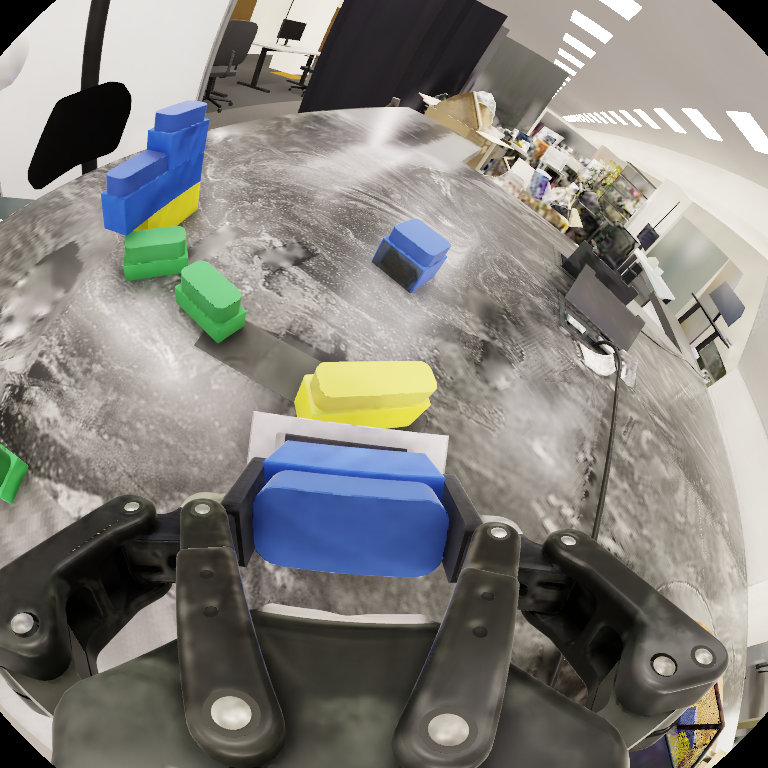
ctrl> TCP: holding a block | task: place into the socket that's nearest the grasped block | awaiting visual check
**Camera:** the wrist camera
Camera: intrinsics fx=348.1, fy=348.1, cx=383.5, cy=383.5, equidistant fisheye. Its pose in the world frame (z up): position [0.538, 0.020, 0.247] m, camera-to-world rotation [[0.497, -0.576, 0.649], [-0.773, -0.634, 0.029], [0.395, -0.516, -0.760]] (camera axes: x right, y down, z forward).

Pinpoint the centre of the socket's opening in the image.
(340, 476)
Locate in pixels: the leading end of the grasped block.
(353, 481)
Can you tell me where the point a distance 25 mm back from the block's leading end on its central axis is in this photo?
(351, 501)
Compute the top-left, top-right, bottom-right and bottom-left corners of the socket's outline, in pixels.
(276, 431), (413, 449), (405, 518), (269, 500)
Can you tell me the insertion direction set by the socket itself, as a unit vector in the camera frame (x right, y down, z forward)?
[-0.07, 0.13, 0.99]
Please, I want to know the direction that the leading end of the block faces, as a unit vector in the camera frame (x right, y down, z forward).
[-0.06, -0.03, 1.00]
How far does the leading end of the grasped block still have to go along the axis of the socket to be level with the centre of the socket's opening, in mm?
Can't tell exactly from nearly end-on: roughly 0 to 12 mm. A side view would help.
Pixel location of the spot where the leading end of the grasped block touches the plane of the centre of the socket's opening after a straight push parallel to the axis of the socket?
(353, 479)
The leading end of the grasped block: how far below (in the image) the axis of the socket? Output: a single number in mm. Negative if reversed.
+1
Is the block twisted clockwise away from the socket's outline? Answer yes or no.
No
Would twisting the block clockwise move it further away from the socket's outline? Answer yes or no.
No
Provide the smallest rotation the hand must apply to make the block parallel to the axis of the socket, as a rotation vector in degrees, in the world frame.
[-5, 7, -3]
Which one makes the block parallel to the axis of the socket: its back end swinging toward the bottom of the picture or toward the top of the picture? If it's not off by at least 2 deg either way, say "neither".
up
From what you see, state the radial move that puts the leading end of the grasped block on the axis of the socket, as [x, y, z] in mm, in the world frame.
[-2.6, 5.4, -1.6]
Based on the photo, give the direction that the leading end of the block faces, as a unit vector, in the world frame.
[0.63, 0.10, -0.77]
